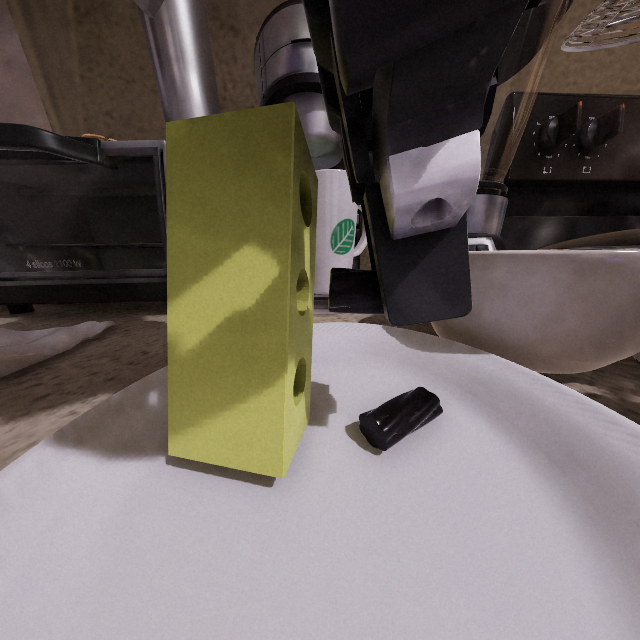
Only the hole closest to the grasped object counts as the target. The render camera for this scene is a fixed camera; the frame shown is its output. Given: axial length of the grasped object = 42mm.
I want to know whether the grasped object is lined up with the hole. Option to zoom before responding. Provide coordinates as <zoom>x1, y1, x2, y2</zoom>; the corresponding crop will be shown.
<zoom>260, 230, 390, 360</zoom>
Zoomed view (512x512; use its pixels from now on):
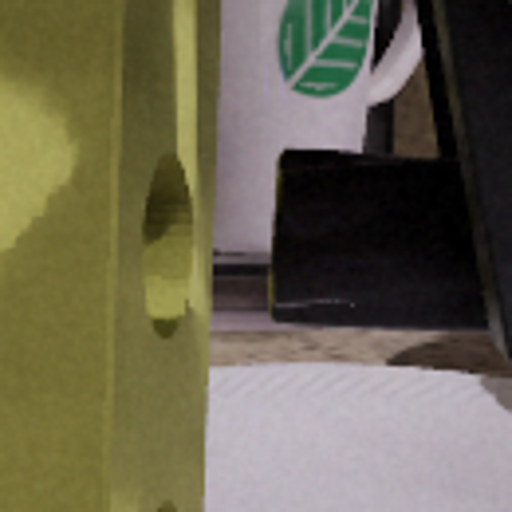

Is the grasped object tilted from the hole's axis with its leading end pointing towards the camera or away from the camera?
Towards

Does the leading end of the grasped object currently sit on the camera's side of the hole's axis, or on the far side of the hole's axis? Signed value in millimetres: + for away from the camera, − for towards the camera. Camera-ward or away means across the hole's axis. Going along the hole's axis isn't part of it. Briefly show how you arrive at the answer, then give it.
Leading end at (266, 236), hole at (171, 248)
Gap along the axis ≈ 9.7 mm
Pushed straight in, it lands at (167, 234)
Its miss has a component of 3.5 px towards the camera
Scale that way ≈ 2.8 px/mm
Offset = 3.5 / 2.8 = 1.2 mm
=> -1.2

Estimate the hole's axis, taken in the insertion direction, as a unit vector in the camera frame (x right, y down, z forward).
[-0.98, -0.05, 0.18]

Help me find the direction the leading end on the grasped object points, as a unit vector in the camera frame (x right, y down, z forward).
[-0.99, -0.07, 0.13]
